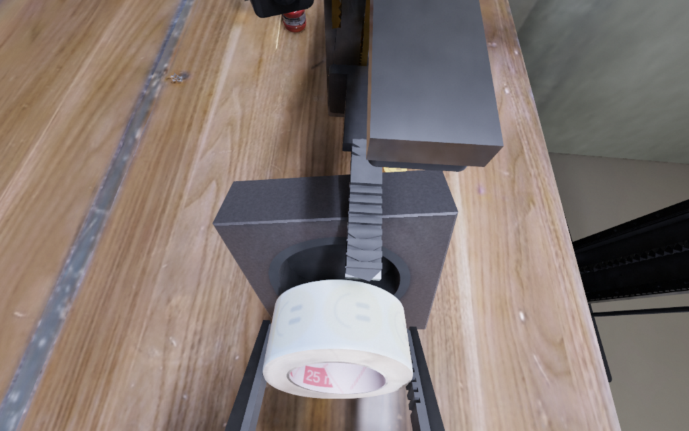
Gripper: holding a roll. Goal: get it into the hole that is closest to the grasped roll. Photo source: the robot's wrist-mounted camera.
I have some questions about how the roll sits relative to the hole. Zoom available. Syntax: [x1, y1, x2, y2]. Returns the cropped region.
[240, 170, 450, 380]
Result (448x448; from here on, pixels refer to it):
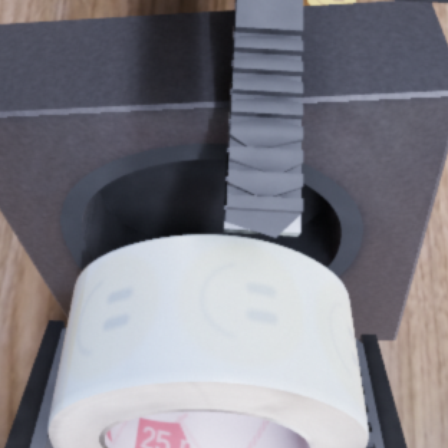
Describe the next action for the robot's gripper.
Shift the roll 0.7 mm left and 3.1 mm to the near side. Then push it straight in.
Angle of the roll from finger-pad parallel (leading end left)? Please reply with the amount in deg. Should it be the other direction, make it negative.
0
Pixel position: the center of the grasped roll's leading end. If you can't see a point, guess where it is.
(209, 308)
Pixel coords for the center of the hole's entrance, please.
(209, 242)
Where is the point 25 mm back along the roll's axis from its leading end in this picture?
(205, 421)
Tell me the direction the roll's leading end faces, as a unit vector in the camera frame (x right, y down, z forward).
[0.02, -0.70, 0.71]
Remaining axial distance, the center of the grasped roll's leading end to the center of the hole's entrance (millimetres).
16.3 mm
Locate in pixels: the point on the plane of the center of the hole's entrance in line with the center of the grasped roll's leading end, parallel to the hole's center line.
(211, 248)
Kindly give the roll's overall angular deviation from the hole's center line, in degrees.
1 degree
